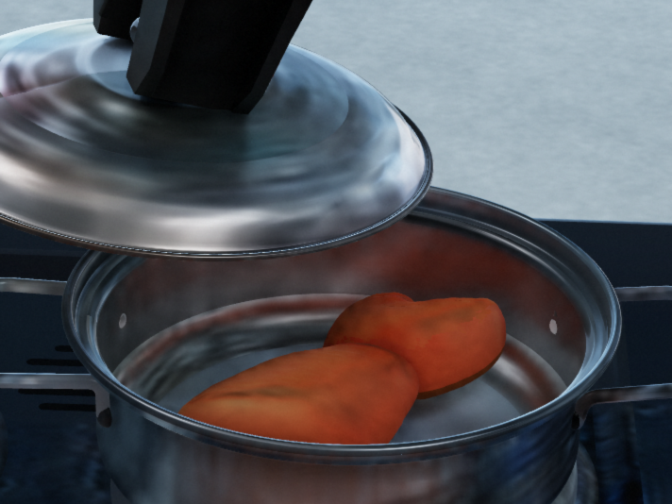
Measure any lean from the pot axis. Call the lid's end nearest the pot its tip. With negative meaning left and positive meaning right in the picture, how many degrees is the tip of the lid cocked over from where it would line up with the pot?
-5°
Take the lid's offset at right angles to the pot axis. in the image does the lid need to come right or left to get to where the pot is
right
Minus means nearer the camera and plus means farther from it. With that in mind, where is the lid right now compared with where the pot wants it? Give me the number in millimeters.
+9.7 mm
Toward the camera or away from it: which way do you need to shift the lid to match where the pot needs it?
Toward
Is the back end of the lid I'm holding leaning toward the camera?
No.
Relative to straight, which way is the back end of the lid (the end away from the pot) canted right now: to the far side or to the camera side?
Far side
